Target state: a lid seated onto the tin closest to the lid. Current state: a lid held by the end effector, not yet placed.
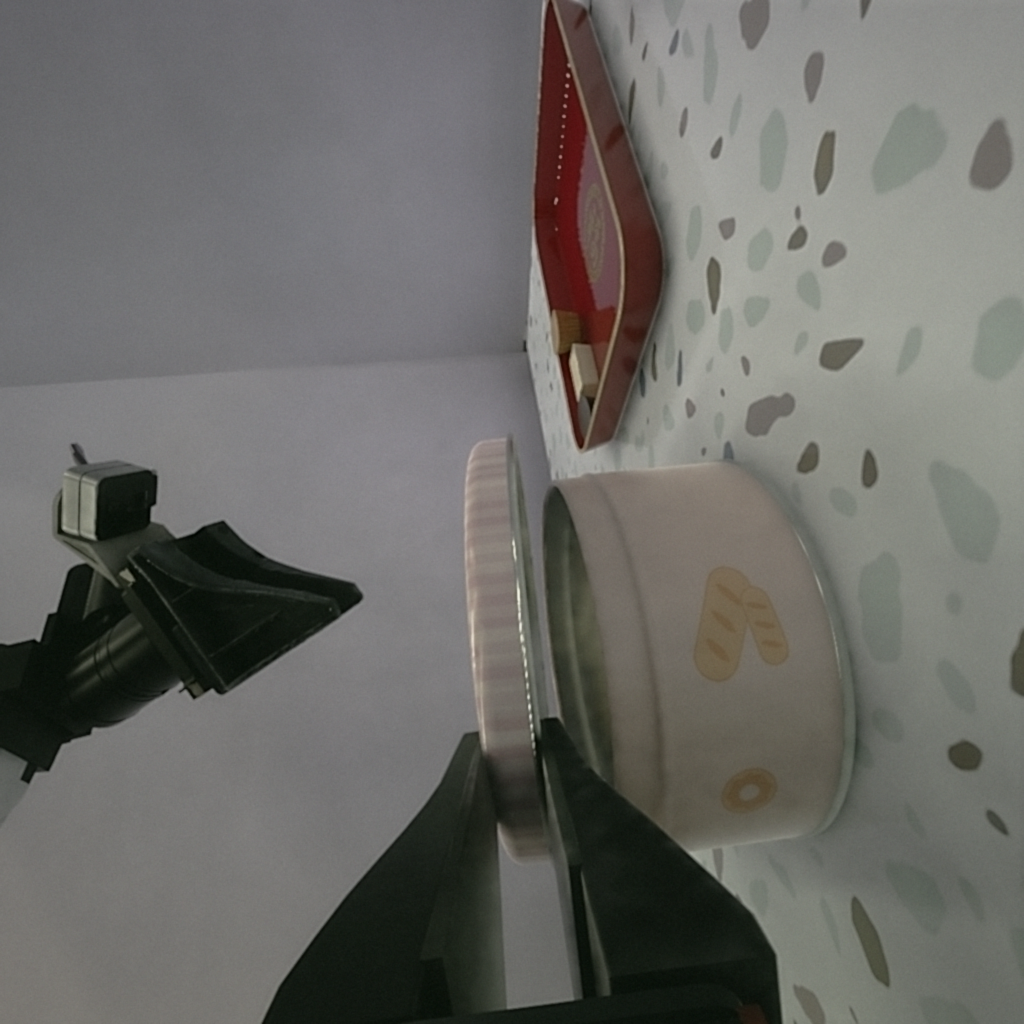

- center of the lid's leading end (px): [537, 633]
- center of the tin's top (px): [568, 656]
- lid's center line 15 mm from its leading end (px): [494, 637]
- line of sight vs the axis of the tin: 82°
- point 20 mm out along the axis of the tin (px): [515, 662]
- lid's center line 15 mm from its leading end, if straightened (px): [494, 638]
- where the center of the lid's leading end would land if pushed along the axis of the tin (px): [573, 629]
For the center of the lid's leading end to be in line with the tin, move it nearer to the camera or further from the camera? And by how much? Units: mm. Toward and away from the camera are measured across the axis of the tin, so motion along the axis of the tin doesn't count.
Hard to tell from this view: somewhere between 13.0 mm further and 25.0 mm further. I'd look again from closer, or from another side.
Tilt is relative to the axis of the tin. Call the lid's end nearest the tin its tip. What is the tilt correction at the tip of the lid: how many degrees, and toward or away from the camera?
7° away from the camera
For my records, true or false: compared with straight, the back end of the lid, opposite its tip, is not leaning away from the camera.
False
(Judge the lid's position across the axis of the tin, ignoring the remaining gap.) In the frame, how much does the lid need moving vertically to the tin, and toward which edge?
9.2 mm, toward the bottom edge
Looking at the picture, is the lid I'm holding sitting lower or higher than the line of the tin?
higher
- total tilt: 7°
